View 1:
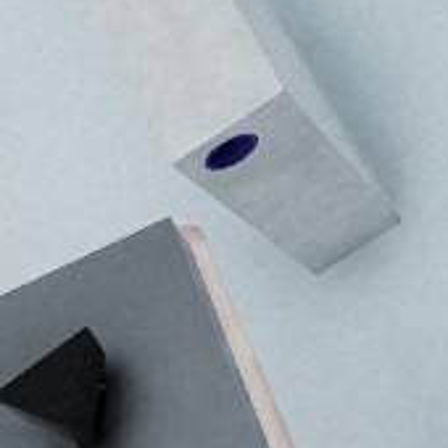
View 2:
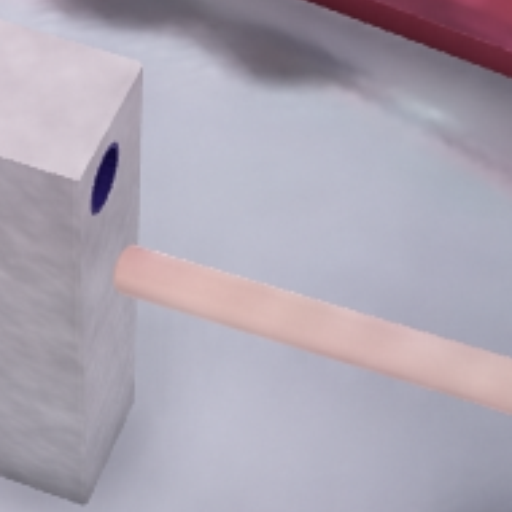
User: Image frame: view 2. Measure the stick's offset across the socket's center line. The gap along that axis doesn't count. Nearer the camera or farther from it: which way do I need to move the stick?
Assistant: Farther from it.

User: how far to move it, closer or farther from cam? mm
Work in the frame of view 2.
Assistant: farther, 6 mm

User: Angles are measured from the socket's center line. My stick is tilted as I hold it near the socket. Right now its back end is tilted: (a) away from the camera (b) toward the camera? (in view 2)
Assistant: b

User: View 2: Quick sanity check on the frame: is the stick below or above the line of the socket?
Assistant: Below

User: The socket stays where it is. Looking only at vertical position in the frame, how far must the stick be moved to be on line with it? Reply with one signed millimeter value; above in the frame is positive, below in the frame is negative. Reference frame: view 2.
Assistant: +7 mm
